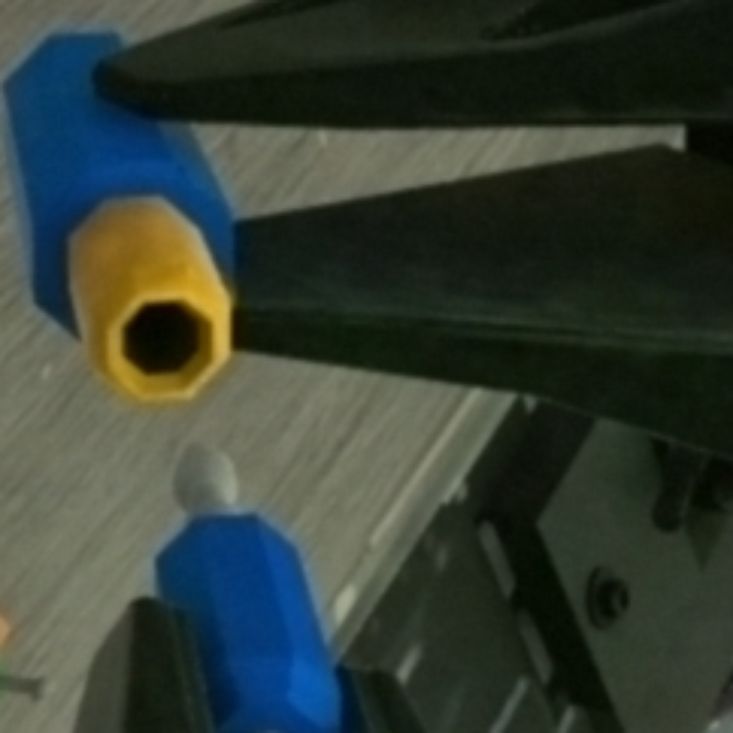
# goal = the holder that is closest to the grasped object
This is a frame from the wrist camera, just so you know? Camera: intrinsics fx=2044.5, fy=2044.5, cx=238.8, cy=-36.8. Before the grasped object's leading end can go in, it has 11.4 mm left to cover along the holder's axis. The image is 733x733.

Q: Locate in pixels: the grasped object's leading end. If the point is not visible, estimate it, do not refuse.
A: (196, 450)

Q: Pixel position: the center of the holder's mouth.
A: (163, 344)

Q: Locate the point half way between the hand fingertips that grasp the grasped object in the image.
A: (262, 621)

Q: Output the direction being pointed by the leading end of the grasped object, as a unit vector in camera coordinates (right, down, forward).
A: [-0.13, -0.24, 0.96]

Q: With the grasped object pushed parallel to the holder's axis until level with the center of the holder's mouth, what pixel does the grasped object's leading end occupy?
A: (177, 378)

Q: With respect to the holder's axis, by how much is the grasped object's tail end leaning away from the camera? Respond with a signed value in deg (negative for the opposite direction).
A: -1

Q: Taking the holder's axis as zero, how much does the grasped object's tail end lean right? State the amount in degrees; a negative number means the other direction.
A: -1

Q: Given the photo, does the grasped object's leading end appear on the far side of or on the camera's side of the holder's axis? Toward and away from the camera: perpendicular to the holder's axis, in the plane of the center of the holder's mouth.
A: Far side

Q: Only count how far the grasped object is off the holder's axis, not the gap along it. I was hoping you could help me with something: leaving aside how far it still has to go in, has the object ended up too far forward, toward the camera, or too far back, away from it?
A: back
